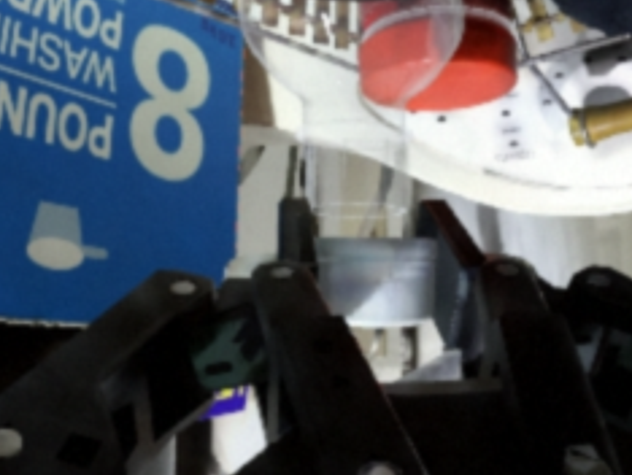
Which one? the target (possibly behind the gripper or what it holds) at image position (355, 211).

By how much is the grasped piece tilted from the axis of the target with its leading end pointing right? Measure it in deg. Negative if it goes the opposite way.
0
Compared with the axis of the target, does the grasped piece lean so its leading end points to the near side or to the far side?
Near side
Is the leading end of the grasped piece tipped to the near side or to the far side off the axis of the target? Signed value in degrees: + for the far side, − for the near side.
-4
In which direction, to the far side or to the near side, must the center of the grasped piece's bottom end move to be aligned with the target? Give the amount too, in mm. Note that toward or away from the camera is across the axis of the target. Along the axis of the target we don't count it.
Hard to tell from this view: probably between 0.0 mm and 20.0 mm to the far side. I'd look again from closer, or from another side.
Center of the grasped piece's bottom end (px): [371, 239]
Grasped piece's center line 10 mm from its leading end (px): [370, 281]
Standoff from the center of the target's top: 7.8 mm
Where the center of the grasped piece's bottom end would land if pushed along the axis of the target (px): [371, 206]
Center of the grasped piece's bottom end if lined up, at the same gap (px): [354, 241]
